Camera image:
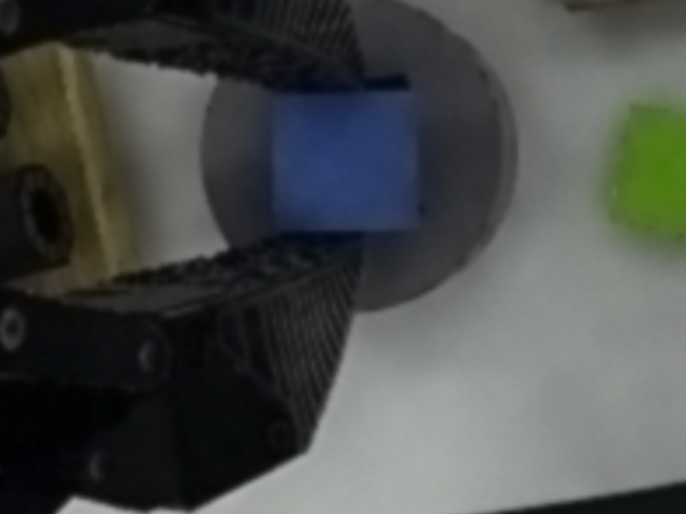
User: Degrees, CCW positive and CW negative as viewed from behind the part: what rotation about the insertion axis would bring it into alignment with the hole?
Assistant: 6°

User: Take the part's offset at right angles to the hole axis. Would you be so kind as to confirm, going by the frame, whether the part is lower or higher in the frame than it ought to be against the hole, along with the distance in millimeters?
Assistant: Lower, 2 mm

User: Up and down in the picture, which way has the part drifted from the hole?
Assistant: Down

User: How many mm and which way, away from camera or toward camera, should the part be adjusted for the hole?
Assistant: 4 mm away from the camera.

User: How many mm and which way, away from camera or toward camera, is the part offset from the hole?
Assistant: 4 mm toward the camera.
